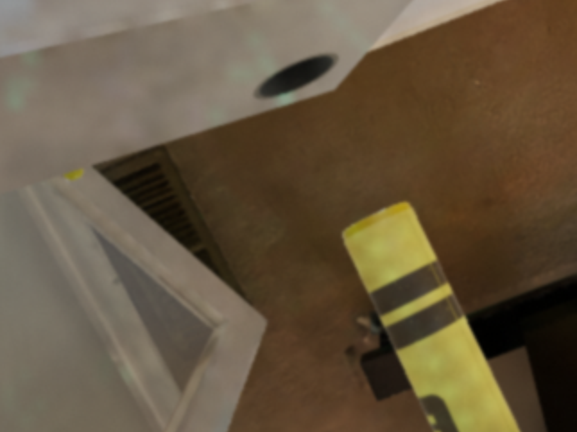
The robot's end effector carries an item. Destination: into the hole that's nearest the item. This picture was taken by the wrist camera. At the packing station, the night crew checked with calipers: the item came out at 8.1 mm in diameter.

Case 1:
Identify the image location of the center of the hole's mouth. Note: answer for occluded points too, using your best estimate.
(296, 76)
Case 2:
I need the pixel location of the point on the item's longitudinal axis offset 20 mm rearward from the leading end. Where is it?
(455, 386)
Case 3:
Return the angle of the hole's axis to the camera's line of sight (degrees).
73.4°
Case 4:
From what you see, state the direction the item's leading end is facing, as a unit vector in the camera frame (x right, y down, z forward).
[-0.44, -0.89, 0.10]
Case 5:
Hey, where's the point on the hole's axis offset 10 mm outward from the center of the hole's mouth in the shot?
(335, 152)
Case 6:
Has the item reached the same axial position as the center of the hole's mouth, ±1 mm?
No
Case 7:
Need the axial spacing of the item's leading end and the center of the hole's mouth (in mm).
19.0 mm
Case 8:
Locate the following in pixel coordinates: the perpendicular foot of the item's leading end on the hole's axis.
(370, 222)
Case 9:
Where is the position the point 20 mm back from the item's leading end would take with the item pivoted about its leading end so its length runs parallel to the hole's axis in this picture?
(459, 384)
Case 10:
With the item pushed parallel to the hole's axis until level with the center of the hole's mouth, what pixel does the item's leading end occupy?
(297, 64)
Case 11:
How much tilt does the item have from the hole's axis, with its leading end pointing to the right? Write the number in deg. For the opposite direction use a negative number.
1.4
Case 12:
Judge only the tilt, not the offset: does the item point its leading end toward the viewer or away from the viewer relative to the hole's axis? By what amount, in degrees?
Toward, 0.9°
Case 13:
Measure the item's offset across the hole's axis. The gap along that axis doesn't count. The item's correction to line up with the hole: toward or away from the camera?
Away
